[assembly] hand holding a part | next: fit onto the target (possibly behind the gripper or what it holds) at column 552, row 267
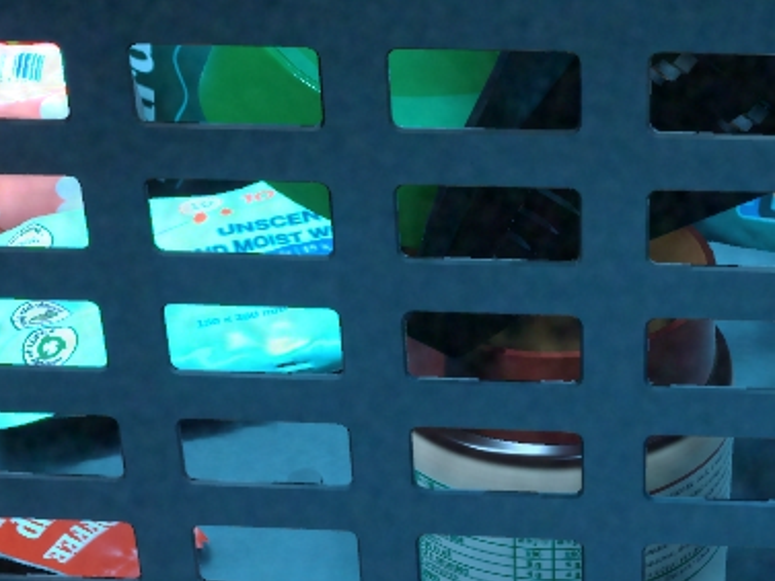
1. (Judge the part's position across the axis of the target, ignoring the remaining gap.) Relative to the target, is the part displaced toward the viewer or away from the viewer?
Away from the viewer
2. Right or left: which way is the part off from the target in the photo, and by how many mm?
Left, 31 mm
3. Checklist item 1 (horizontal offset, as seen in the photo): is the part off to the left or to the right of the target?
Left
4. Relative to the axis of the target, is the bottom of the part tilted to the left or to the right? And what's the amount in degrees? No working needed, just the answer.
23° left
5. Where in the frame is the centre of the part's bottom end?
(377, 143)
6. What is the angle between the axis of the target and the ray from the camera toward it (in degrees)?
58
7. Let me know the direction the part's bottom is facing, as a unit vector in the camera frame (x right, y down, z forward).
[-0.35, 0.78, 0.52]
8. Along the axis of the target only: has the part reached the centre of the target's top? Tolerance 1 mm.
no
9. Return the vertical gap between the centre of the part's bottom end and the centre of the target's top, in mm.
22
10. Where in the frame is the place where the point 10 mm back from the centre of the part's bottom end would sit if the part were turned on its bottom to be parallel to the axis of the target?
(374, 94)
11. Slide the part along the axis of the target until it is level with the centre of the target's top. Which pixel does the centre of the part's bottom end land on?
(382, 248)
